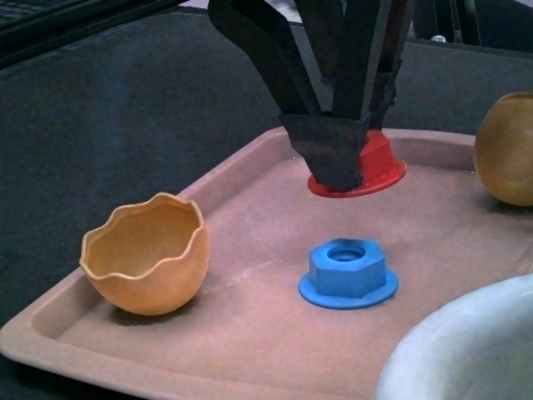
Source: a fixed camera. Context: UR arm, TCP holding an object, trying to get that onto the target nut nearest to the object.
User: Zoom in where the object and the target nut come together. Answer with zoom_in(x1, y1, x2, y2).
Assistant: zoom_in(280, 120, 450, 290)
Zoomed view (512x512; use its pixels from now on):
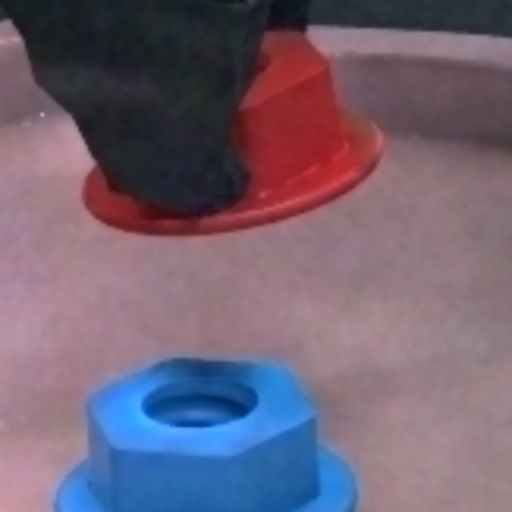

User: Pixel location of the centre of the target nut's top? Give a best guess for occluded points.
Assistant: (199, 401)

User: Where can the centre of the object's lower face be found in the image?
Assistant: (234, 178)

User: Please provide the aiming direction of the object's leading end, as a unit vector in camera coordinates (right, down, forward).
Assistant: [0.20, 0.91, 0.36]

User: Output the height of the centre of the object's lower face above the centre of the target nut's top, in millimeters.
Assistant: 22

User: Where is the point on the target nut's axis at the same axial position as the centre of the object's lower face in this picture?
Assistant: (188, 222)

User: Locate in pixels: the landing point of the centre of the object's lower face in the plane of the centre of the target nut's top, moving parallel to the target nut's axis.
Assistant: (244, 353)

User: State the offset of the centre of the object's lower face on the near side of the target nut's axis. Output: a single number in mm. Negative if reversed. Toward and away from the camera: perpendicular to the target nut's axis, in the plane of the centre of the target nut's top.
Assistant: -12

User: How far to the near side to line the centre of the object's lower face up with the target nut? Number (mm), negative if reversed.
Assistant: 12

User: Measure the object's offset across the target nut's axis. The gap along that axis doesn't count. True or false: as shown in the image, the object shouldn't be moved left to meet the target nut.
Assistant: False

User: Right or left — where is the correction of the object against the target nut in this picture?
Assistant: Left

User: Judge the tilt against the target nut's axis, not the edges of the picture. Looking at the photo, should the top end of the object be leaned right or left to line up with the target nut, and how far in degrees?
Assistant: Right, 7°

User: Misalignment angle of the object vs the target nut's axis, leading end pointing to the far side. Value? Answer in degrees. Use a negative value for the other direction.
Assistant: -1
